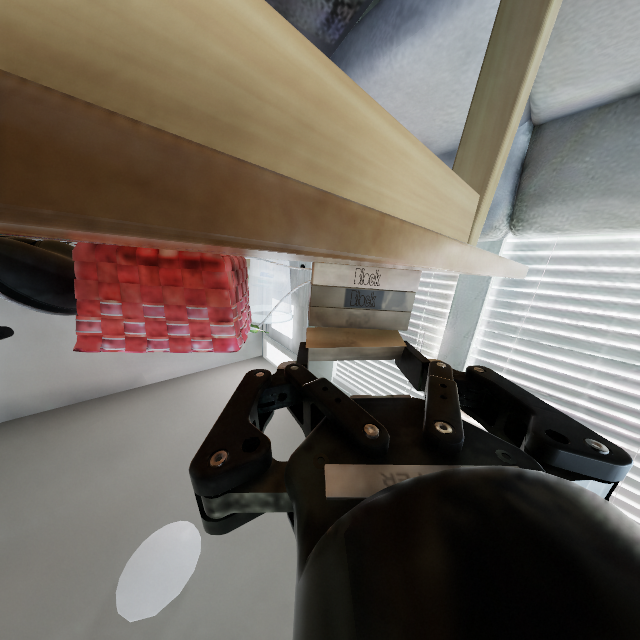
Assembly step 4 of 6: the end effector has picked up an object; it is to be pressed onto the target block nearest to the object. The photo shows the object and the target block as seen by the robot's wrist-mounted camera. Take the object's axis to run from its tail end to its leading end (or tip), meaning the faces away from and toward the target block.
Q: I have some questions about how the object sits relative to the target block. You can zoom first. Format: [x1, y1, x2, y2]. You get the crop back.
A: [300, 240, 470, 410]
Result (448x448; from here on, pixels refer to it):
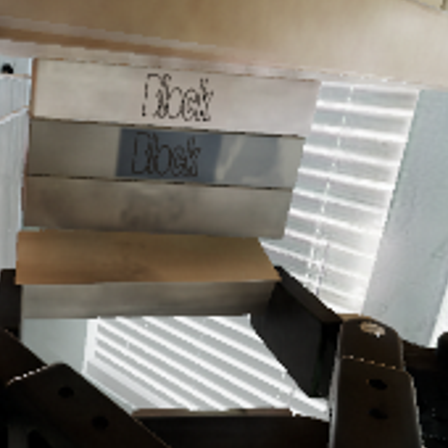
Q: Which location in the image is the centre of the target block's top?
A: (145, 221)
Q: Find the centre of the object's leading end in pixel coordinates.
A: (142, 253)
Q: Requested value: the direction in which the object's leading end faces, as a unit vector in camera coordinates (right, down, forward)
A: [0.01, -0.81, -0.59]
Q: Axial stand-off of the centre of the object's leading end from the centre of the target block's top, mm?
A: 8.8 mm
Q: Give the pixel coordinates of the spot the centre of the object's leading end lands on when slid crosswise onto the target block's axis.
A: (142, 248)
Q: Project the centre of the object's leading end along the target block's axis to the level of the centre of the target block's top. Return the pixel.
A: (146, 225)
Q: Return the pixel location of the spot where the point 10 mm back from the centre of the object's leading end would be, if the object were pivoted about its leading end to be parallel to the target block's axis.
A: (138, 284)
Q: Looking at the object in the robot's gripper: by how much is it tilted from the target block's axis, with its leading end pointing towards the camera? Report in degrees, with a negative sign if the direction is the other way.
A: +21
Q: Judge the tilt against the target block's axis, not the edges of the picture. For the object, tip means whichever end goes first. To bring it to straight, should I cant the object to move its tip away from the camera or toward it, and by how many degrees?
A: Tip away from the camera, 21°
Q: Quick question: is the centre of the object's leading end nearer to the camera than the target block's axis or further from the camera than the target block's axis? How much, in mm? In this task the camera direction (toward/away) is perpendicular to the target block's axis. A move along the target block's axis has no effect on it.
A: Unclear from this view: probably between 15.0 mm nearer and 3.0 mm nearer. A closer look or another angle would help.
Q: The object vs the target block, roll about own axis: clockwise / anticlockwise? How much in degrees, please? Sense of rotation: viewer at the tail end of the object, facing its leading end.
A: anticlockwise, 3°
